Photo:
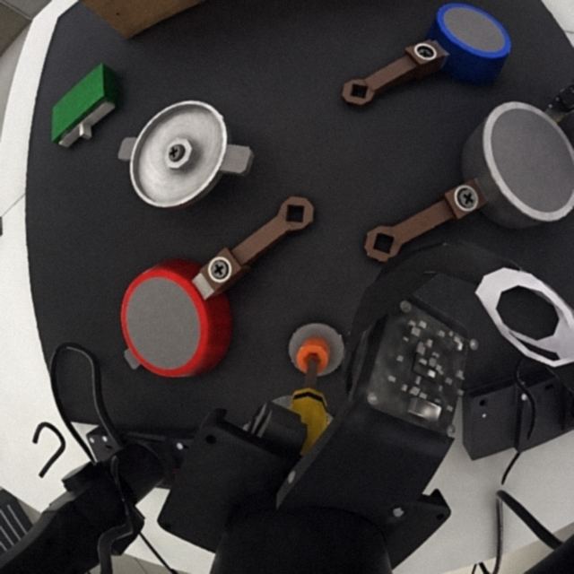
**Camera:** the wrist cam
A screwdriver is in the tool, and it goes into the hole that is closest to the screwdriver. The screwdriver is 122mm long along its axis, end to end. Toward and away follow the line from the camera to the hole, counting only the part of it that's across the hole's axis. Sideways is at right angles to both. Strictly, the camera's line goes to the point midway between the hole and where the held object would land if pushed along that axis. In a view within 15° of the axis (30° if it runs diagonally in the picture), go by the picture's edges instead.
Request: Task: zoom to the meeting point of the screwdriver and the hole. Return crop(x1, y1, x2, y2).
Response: crop(260, 300, 360, 400)
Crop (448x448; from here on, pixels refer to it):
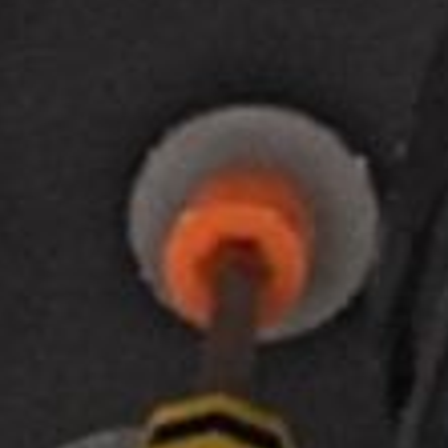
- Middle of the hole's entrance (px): (233,268)
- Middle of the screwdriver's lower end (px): (239,271)
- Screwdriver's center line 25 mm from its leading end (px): (232,333)
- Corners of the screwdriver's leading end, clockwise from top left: (230,248), (265,263), (248,293), (214,278)
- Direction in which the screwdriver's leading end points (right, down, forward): [0.14, -0.23, 0.96]
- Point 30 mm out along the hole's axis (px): (211,318)
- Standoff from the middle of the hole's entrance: 1.9 mm
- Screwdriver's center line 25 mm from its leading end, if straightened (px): (222,312)
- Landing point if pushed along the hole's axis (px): (240,268)
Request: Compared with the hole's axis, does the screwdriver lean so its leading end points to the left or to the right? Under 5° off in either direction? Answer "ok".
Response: Left
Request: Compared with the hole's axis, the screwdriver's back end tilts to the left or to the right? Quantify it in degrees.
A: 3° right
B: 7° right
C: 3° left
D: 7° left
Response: B
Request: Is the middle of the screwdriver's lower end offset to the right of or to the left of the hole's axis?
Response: Right
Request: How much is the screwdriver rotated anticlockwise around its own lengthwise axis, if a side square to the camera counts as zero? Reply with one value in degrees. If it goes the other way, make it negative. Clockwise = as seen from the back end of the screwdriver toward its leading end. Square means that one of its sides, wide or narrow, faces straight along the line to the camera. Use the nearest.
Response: -20
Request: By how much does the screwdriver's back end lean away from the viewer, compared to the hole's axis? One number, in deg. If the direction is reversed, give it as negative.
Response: 8
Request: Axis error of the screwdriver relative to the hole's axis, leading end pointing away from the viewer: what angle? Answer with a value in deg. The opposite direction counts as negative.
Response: -8
